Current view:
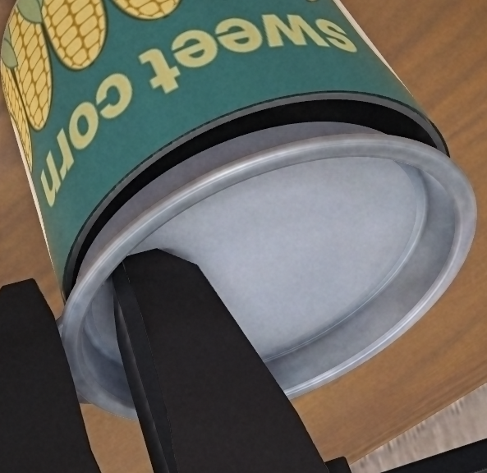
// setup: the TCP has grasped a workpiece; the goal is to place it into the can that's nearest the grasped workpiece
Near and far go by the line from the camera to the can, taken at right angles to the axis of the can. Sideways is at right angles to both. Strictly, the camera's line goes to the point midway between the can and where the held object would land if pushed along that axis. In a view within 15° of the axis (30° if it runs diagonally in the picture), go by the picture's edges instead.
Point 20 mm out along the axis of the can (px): (312, 353)
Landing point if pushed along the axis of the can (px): (252, 257)
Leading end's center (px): (254, 263)
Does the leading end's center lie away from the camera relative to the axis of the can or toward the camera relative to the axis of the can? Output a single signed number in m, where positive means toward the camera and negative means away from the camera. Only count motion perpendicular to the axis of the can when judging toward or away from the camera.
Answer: -0.0004
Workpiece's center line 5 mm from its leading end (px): (266, 287)
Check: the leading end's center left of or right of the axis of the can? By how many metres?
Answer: 0.0019 m left
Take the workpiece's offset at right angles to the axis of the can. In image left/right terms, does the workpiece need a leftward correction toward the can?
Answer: No
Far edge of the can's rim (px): (303, 336)
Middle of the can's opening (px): (262, 251)
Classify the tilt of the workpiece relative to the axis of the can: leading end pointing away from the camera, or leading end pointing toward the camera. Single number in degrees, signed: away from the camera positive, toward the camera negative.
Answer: -0.6
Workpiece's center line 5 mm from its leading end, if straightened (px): (266, 287)
